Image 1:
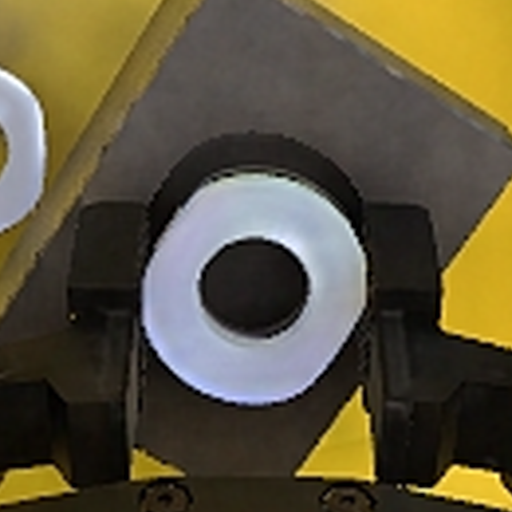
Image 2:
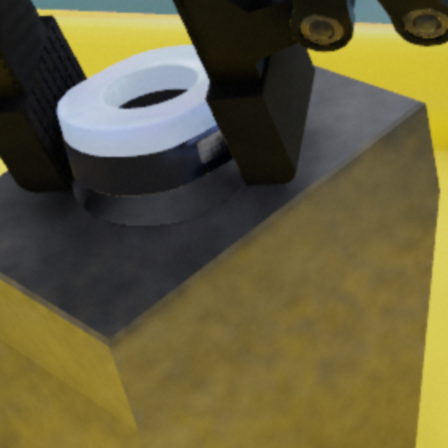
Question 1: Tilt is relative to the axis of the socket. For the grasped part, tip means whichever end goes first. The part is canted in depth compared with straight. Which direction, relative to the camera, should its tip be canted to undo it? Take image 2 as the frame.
Away from the camera
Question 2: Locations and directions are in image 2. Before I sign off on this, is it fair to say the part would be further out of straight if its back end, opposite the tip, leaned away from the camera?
Yes
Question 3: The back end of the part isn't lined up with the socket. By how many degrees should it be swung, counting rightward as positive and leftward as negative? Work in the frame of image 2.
-2°
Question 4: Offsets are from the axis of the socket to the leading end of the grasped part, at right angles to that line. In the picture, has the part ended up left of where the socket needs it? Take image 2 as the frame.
Yes
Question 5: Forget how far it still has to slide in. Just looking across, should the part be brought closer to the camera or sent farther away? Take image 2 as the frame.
farther away
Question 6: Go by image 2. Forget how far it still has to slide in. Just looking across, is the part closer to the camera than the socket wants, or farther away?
closer
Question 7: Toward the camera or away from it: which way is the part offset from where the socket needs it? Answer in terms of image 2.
Toward
